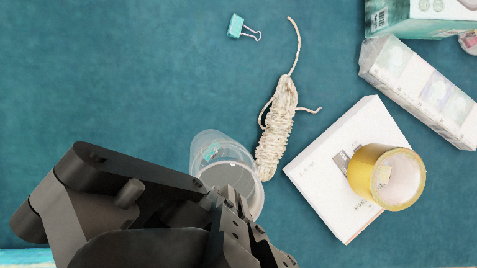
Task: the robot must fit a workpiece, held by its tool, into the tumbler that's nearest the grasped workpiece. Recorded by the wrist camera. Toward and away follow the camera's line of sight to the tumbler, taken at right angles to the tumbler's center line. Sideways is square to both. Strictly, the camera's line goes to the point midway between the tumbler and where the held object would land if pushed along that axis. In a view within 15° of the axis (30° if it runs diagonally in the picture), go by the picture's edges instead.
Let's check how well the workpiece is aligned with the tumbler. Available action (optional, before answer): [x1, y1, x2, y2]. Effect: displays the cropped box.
[150, 120, 270, 240]
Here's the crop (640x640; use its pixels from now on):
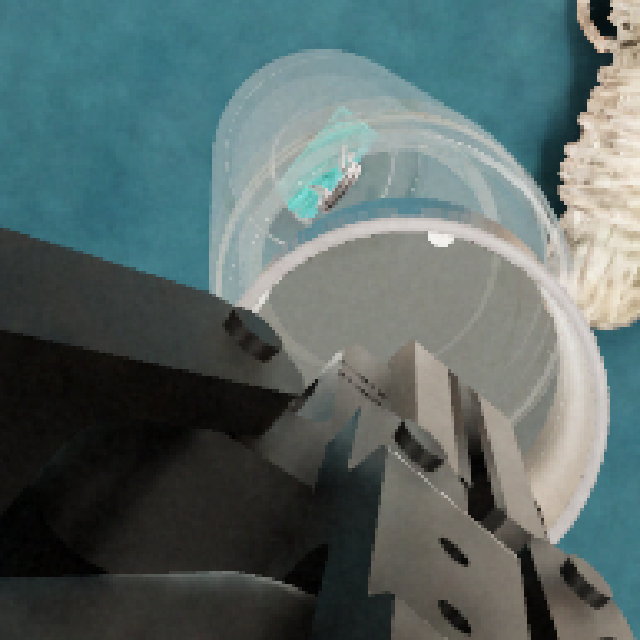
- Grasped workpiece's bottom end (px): (404, 363)
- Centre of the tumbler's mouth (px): (403, 304)
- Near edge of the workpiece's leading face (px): (329, 213)
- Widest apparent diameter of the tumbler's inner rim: 318 px
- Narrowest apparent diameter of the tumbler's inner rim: 301 px
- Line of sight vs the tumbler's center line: 17°
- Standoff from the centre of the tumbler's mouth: 42.2 mm
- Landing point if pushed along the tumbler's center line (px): (370, 290)
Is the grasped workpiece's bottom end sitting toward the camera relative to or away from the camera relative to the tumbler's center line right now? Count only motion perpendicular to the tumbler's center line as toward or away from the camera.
Toward
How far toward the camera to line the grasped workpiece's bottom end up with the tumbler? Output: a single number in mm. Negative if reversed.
-5.0
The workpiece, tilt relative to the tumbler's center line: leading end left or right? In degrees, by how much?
Right, 7°
